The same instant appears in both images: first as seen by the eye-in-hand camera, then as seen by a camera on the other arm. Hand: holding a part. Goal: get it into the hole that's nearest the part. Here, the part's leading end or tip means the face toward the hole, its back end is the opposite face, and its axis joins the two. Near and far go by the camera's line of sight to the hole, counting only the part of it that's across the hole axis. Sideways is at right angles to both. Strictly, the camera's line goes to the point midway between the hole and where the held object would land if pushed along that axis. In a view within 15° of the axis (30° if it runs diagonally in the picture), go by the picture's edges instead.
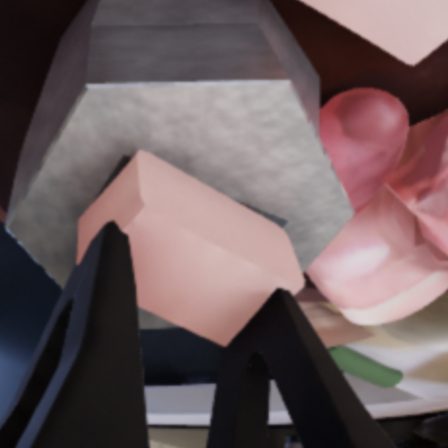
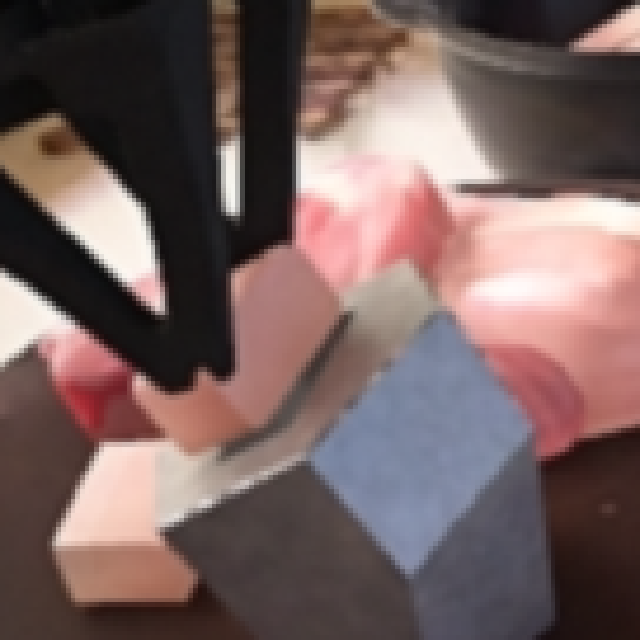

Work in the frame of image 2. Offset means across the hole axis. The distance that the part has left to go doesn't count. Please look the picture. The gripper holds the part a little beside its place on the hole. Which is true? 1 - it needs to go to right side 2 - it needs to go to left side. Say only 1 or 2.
1

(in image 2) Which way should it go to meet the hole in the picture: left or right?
Right
